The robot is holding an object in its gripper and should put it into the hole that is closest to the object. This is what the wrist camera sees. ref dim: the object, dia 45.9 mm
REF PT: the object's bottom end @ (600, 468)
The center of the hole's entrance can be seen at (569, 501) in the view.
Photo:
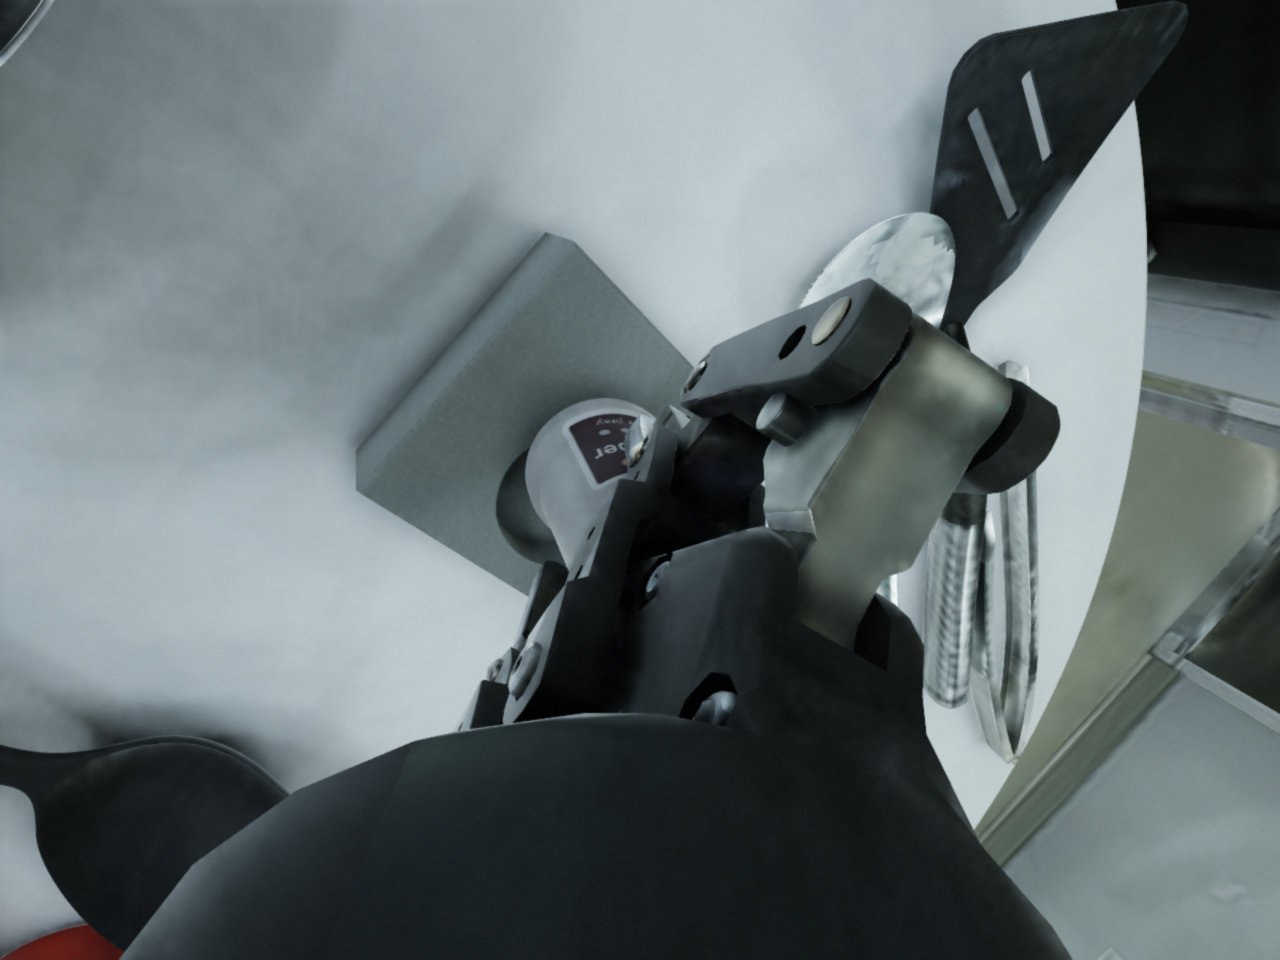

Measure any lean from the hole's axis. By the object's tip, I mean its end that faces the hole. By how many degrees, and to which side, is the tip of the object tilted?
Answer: 6° to the right
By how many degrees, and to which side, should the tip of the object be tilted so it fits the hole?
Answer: 6° to the left
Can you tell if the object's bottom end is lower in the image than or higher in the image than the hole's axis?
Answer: Higher
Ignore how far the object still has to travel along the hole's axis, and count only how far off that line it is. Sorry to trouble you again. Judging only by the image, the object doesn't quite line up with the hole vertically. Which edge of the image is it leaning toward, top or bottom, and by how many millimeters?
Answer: Top, 15 mm
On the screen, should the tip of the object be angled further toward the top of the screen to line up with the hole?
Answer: No
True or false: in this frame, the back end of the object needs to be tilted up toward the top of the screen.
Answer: True
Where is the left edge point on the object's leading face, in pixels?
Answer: (524, 476)
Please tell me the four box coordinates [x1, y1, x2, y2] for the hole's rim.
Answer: [495, 432, 637, 565]
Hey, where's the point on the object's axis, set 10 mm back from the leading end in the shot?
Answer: (607, 482)
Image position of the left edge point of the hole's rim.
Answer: (495, 514)
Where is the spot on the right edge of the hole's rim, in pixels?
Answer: (638, 490)
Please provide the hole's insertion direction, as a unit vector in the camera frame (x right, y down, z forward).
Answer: [-0.36, -0.39, 0.85]
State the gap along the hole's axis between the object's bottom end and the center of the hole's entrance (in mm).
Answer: 10
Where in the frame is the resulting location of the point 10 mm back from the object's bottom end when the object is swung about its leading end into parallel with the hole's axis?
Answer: (610, 480)
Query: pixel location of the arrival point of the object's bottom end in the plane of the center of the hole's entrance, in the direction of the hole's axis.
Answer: (590, 456)
